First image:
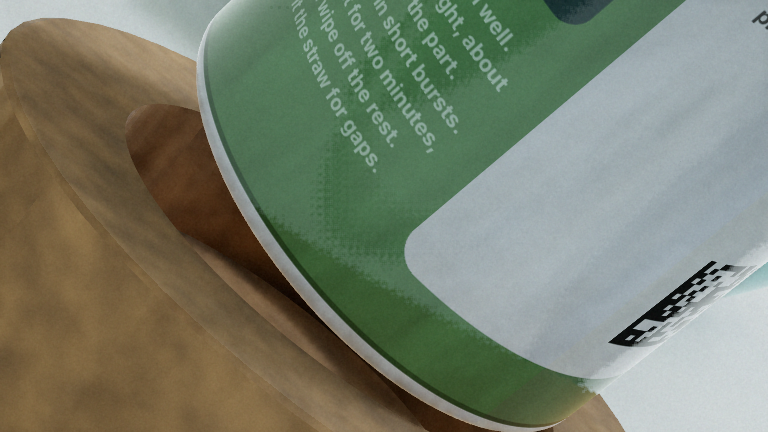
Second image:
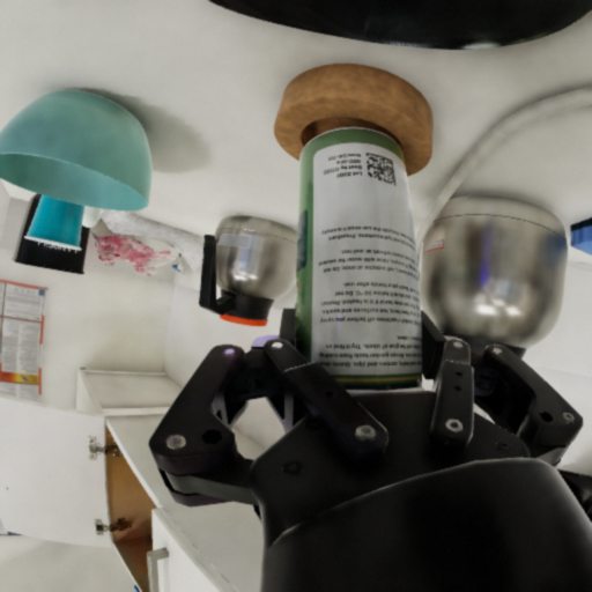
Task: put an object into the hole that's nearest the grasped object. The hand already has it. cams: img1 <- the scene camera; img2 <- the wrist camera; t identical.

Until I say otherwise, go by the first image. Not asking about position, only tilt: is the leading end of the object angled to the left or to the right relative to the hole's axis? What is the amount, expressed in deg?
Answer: Left, 9.6 degrees
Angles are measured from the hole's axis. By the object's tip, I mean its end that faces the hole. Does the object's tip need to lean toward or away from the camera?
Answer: It needs to lean toward the camera.
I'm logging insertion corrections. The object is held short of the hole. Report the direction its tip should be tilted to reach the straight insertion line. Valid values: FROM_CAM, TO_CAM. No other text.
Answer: TO_CAM
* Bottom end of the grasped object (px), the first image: [386, 220]
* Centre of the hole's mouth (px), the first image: [343, 277]
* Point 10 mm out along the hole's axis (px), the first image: [392, 215]
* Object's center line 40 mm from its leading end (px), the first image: [623, 18]
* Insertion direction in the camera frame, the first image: [-0.61, 0.75, 0.26]
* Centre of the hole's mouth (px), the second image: [351, 146]
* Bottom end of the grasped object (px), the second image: [351, 159]
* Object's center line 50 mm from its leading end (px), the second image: [355, 231]
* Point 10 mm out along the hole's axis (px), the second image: [349, 160]
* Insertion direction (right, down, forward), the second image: [0.20, -0.98, 0.02]
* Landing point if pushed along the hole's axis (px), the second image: [353, 147]
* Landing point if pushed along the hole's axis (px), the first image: [340, 277]
